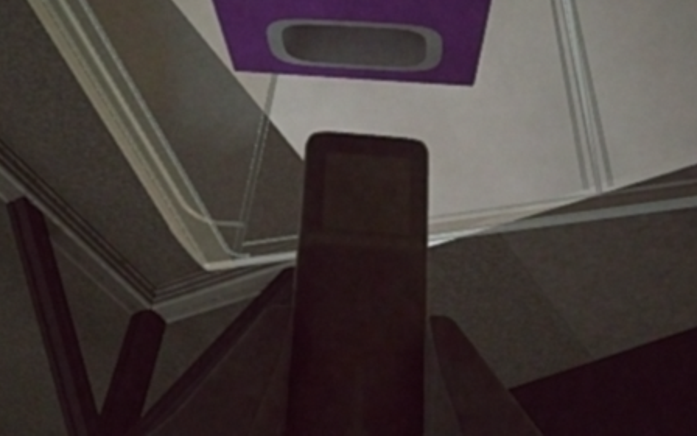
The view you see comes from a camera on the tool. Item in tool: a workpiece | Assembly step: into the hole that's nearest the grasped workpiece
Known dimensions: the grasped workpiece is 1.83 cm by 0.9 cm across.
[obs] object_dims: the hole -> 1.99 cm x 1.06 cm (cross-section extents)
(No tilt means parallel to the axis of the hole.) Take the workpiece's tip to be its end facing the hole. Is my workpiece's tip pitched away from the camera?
Yes.

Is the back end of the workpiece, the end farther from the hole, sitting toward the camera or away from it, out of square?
Toward the camera

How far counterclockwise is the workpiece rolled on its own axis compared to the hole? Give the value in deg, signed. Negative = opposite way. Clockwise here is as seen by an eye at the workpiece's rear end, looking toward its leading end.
-7

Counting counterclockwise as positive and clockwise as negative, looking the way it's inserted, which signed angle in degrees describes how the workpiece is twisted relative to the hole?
-7°

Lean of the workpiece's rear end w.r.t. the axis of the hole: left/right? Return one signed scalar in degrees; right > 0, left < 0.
2

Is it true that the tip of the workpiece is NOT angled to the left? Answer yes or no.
no

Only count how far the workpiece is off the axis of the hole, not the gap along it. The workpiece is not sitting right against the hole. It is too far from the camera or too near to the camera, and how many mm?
Too far from the camera, by 15.2 mm.

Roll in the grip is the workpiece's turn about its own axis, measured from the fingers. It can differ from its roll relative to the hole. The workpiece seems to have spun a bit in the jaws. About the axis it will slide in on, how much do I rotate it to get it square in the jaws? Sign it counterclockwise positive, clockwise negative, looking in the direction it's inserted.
5°

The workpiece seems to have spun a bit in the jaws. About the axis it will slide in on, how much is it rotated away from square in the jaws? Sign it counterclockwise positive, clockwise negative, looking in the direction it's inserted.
-5°

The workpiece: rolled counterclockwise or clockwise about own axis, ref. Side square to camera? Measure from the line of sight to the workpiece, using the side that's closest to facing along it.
Clockwise
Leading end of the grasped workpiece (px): (366, 144)
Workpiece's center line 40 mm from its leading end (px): (354, 423)
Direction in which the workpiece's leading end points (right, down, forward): [0.07, -0.88, 0.47]
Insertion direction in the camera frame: [0.11, -0.90, 0.41]

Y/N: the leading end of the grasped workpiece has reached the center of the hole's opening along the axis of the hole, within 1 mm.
No
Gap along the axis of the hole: 0.0079 m
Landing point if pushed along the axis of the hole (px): (370, 97)
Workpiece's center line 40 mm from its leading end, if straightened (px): (340, 424)
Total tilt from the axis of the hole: 5 deg
